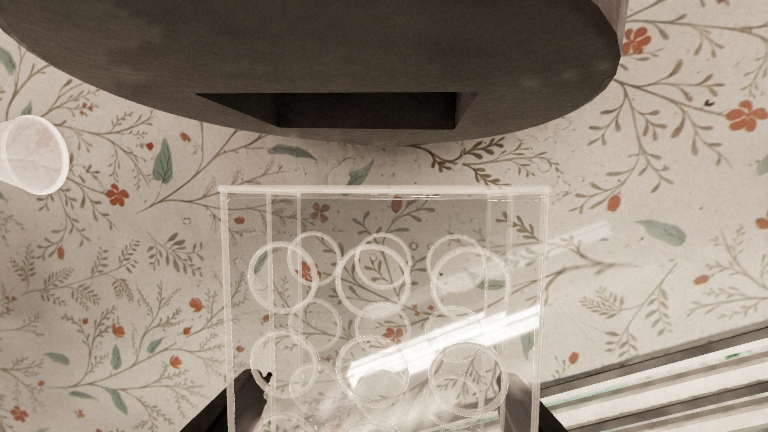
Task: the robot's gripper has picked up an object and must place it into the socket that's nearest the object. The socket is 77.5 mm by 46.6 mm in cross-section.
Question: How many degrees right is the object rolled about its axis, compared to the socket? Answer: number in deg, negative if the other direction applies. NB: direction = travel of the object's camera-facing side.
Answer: 1
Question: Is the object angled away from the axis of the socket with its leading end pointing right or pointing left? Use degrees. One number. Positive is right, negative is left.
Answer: -1
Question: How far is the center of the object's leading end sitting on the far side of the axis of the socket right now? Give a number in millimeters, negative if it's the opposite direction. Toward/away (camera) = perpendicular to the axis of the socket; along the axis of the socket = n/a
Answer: -15.6
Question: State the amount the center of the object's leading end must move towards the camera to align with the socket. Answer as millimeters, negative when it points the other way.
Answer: -15.6
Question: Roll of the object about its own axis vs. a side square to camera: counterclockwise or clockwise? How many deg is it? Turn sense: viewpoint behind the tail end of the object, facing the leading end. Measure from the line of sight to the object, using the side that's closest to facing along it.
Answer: 7 deg counterclockwise
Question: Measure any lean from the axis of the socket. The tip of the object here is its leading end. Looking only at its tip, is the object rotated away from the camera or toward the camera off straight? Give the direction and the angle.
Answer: Away from the camera, 4°
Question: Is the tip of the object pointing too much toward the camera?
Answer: No
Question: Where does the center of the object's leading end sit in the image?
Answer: (383,188)
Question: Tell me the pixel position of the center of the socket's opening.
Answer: (349,115)
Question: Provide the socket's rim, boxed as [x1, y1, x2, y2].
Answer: [192, 91, 479, 129]
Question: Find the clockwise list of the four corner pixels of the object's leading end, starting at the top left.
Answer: (214,184), (554,184), (490,191), (297,190)
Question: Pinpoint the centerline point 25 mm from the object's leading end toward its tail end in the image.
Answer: (383,269)
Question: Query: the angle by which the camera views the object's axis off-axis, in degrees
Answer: 88
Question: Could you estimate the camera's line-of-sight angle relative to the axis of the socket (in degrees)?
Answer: 77
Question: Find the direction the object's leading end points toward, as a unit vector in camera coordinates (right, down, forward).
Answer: [0.01, -1.00, -0.06]
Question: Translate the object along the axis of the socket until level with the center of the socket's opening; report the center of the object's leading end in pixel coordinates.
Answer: (386,104)
